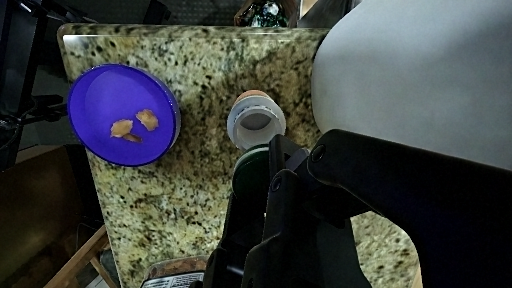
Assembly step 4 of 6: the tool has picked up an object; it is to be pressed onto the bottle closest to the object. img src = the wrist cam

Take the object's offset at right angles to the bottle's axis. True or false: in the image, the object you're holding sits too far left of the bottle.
False

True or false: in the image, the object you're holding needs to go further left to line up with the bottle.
True

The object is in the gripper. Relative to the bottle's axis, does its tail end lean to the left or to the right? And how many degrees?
left, 6°

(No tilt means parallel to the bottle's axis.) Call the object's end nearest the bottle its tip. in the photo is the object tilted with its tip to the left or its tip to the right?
right

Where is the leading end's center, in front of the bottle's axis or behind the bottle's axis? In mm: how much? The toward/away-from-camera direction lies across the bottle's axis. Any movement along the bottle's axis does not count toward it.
behind, 13 mm

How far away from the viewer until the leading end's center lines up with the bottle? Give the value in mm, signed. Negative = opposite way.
-13

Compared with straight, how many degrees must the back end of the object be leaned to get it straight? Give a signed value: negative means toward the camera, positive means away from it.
-10°

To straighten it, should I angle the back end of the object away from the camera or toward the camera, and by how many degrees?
Toward the camera, 10 degrees

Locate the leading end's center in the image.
(267, 172)

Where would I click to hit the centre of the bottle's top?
(257, 133)

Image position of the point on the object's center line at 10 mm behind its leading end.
(268, 183)

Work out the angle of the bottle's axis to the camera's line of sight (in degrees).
16°

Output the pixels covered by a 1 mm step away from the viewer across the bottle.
1.3

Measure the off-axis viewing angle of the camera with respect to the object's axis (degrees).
37°

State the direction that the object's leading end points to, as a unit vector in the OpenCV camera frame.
[0.04, -0.48, 0.87]

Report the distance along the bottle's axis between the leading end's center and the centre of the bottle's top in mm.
Unclear at this size: probably 27 to 44 mm. A closer look would help.

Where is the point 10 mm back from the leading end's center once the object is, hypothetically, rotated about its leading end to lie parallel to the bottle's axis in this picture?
(269, 180)

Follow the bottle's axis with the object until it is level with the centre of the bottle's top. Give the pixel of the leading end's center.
(263, 149)
